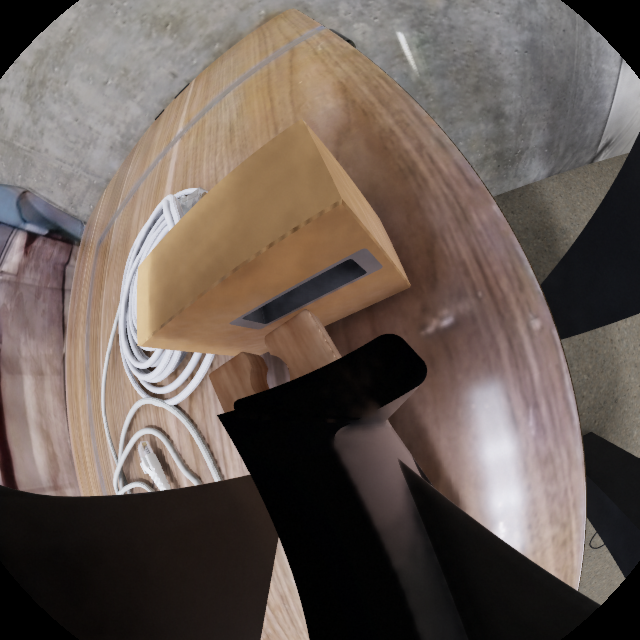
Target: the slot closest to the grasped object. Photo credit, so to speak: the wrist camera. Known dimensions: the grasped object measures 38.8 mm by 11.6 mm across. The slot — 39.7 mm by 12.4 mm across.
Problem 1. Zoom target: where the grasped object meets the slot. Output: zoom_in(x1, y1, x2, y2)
zoom_in(110, 170, 400, 460)
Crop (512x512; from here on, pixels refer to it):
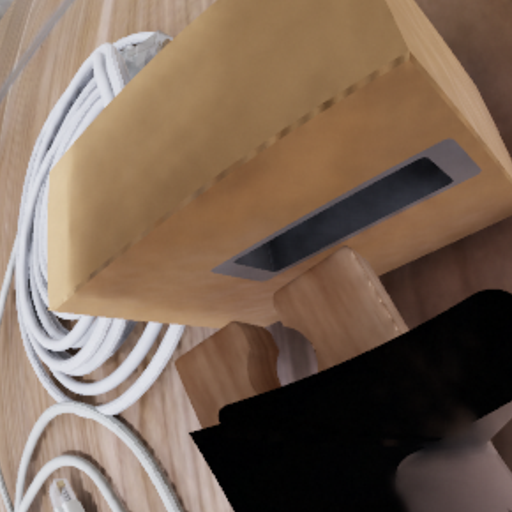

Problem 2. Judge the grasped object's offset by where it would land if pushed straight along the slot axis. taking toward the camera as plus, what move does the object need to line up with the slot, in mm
+8.6 mm

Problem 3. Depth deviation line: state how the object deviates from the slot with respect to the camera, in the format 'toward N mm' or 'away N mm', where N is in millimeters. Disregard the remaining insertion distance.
away 8.6 mm

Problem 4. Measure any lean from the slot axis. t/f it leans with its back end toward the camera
true

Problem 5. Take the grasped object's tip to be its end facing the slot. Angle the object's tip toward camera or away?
toward

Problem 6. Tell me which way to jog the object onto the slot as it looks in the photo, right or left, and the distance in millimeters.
Right, 15.6 millimeters

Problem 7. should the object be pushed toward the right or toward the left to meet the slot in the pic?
toward the right

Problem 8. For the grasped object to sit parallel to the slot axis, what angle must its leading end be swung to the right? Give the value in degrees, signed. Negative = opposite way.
13
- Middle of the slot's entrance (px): [338, 222]
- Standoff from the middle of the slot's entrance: 9.4 mm
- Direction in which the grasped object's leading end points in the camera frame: [-0.48, -0.81, 0.32]
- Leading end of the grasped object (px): [267, 310]
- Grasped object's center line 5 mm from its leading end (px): [278, 334]

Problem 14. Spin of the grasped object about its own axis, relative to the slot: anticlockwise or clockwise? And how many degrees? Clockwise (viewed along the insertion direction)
14 deg clockwise

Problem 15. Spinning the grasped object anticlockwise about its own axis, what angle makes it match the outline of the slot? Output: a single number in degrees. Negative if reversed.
14
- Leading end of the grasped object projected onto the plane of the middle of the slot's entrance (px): [256, 262]
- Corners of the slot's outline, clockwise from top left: [231, 262], [425, 155], [455, 181], [275, 272]
